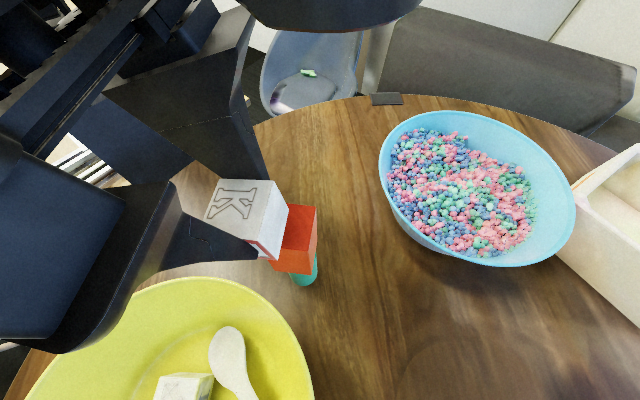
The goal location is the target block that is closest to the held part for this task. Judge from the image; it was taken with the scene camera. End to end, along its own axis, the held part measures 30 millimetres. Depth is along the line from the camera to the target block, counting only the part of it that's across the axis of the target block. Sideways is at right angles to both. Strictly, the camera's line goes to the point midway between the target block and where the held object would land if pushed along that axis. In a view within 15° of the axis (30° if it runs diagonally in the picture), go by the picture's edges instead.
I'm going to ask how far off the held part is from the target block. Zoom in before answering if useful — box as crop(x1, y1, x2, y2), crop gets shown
crop(150, 160, 340, 350)
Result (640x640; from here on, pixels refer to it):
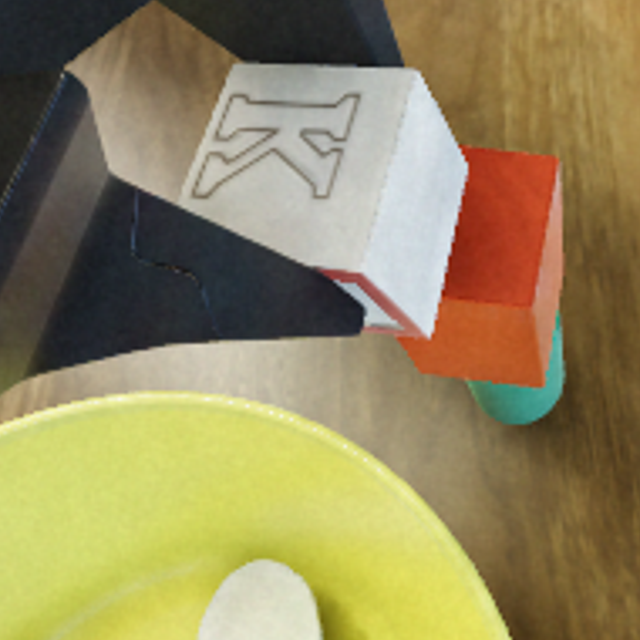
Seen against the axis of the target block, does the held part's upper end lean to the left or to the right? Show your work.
Leading end at (369, 241)
30 mm back along its center line: (292, 156)
If it were straight, that would be at (321, 155)
The difference has a component of 28.0 px to the left
At about 7.87 px/mm, that's 28.0 / 7.87 = 3.6 mm
Its upper end leans asin(3.6 / 30) = 7° that way, so its leading end points to the right
=> left
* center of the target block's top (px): (463, 217)
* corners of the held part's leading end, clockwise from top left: (314, 156), (469, 166), (432, 339), (261, 321)
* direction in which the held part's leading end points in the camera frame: [0.12, 0.49, 0.86]
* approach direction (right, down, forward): [-0.01, 0.49, 0.87]
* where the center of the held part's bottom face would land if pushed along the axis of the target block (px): (374, 251)
